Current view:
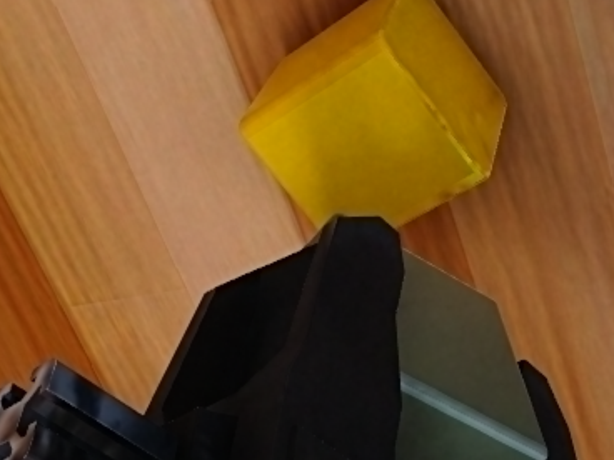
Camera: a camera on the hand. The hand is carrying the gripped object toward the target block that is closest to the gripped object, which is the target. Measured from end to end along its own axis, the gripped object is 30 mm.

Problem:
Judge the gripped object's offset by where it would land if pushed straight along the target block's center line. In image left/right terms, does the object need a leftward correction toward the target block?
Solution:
Yes
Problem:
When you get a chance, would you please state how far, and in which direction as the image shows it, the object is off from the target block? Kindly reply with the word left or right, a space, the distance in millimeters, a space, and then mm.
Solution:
right 8.7 mm
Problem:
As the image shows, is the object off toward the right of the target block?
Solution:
Yes
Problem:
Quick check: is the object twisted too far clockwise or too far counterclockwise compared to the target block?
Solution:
counterclockwise
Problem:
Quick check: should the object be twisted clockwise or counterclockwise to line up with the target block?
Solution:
clockwise
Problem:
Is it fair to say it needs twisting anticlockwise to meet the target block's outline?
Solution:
No
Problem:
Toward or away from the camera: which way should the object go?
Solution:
Toward the camera
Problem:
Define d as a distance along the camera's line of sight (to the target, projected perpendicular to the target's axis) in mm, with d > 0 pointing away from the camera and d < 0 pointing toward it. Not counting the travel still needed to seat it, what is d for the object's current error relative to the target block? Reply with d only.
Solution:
11.1
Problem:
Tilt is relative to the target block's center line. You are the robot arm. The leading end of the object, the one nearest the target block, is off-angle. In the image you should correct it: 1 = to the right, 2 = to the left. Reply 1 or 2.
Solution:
1
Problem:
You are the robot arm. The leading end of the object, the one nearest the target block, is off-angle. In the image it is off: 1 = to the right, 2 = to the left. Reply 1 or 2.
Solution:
2
